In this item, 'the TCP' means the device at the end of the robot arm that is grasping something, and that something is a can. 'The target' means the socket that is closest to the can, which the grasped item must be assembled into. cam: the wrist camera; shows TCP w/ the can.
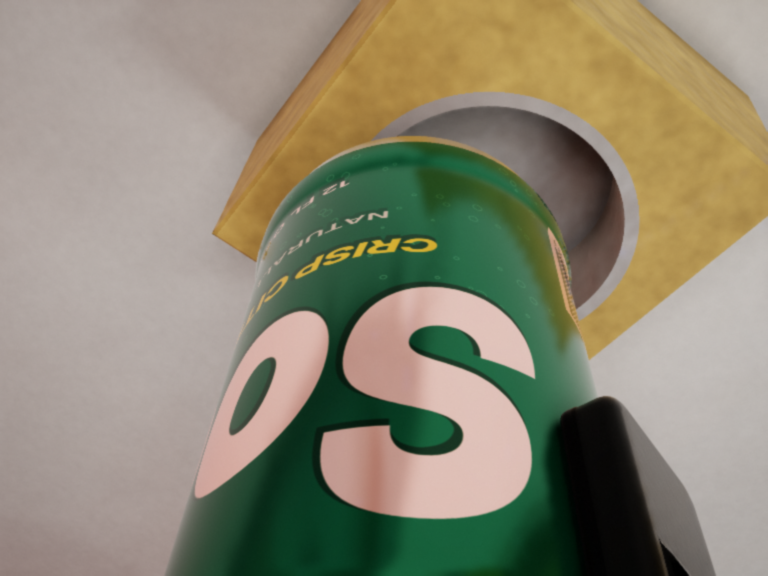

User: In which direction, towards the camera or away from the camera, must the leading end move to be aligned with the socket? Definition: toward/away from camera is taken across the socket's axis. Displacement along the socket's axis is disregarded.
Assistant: Away
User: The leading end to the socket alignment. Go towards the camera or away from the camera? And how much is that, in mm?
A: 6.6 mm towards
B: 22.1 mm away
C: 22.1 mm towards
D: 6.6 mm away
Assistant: D
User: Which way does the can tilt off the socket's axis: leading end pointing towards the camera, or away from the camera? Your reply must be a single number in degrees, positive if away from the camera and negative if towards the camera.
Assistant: 1
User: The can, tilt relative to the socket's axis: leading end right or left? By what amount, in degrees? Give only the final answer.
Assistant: 4° left
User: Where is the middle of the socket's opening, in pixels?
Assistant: [486, 231]
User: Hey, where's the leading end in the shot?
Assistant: [412, 261]
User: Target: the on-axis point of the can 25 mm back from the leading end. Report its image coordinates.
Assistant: [410, 348]
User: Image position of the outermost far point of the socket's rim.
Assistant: [474, 335]
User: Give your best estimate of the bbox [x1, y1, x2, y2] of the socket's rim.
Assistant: [353, 106, 624, 336]
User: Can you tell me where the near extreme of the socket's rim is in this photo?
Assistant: [499, 106]
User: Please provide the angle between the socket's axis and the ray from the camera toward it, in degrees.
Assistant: 32
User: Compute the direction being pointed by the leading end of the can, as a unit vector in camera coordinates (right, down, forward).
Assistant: [0.04, -0.58, 0.81]
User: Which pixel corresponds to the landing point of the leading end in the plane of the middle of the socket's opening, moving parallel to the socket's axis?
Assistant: [422, 198]
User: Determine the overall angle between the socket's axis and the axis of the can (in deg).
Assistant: 4
